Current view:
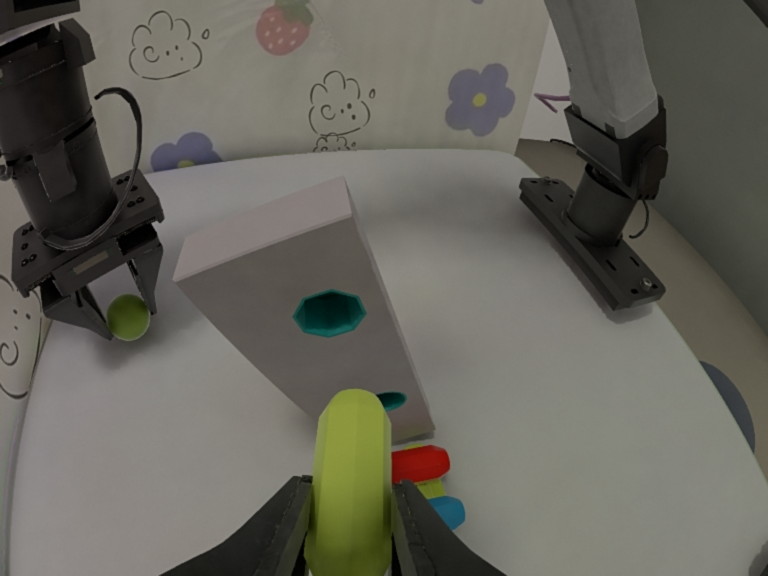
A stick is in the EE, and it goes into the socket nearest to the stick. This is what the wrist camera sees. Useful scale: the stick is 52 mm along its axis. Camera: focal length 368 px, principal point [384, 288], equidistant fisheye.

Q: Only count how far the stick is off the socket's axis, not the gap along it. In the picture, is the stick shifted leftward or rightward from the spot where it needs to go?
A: It's shifted rightward.

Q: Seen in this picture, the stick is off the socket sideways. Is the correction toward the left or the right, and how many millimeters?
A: Toward the left, 4 mm

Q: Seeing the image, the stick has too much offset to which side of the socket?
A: The right

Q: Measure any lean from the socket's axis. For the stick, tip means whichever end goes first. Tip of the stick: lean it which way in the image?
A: Left

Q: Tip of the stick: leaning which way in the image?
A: Right

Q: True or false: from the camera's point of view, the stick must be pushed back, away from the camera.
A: False

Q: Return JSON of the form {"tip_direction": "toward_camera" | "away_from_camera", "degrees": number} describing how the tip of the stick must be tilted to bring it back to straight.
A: {"tip_direction": "toward_camera", "degrees": 7}
